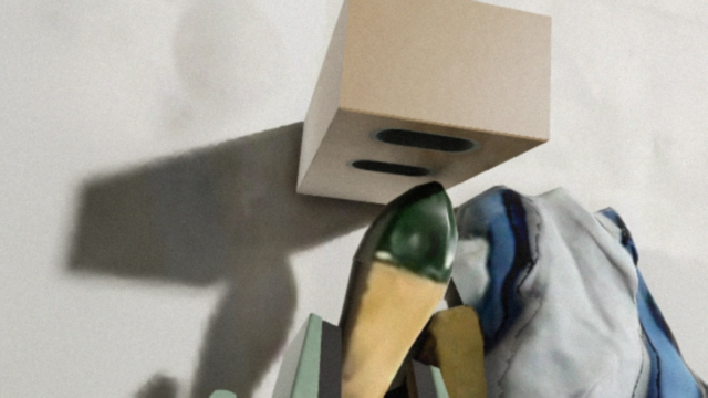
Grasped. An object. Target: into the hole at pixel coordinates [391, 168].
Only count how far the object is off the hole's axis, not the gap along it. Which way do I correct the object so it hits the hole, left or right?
left

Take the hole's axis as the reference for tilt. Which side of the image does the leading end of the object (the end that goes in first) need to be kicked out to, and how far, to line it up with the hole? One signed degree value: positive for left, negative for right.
19°

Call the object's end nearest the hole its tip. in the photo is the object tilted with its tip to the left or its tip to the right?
right

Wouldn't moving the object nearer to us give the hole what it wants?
Yes

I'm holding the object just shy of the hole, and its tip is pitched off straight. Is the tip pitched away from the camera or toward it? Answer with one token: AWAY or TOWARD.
AWAY
